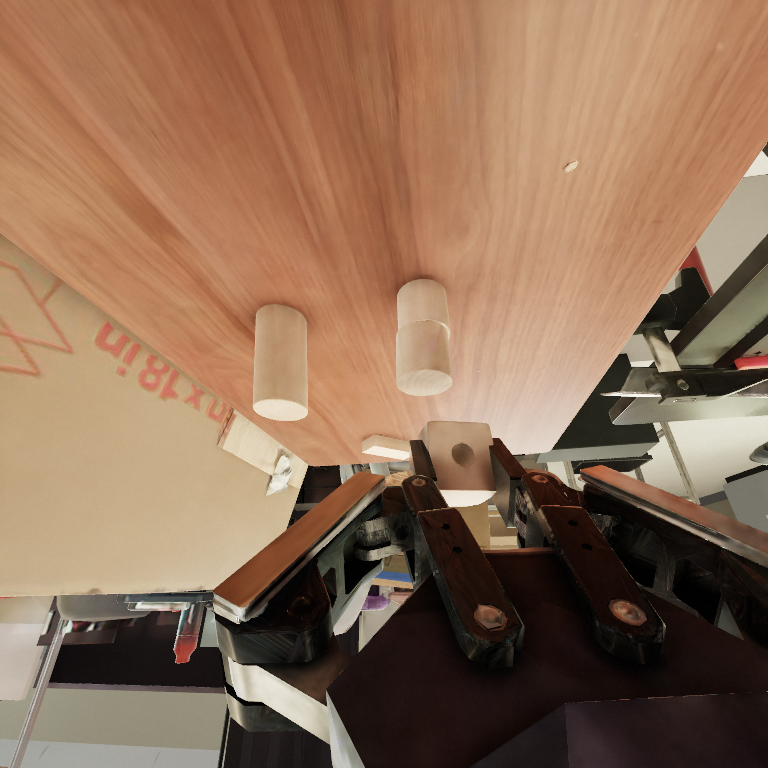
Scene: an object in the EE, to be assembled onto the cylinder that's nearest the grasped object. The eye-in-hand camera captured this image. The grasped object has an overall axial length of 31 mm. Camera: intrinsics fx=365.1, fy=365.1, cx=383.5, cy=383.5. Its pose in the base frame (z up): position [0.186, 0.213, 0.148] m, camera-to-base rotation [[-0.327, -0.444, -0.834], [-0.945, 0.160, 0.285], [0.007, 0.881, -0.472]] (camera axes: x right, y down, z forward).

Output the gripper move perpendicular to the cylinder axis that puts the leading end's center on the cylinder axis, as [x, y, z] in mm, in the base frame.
[0.8, 9.9, 0.0]
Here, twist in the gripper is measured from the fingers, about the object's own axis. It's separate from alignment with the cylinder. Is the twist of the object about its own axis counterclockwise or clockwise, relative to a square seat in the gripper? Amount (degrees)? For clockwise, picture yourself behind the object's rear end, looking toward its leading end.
Clockwise, 9 degrees
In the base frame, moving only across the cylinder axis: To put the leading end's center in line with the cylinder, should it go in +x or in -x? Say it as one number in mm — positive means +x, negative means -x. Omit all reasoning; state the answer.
+1
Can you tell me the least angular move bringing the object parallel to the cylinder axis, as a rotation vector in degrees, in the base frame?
[-1, -2, 0]
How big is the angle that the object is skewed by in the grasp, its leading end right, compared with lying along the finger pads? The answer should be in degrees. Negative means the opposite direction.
0
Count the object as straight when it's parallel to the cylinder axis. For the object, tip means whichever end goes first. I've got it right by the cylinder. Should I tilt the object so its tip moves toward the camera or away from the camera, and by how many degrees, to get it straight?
Tip toward the camera, 2°
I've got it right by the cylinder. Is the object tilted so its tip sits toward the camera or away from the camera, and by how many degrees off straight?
Tip away from the camera, 2°
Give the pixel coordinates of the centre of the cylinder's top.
(424, 384)
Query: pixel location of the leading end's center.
(448, 433)
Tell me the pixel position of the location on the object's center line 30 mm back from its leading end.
(456, 498)
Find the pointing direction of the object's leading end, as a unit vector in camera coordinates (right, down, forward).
[-0.02, -0.86, 0.51]
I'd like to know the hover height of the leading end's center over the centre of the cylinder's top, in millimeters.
28 mm
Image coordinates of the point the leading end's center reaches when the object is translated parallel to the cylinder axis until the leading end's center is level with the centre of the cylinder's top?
(443, 381)
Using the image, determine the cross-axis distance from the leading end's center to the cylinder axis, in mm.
10 mm
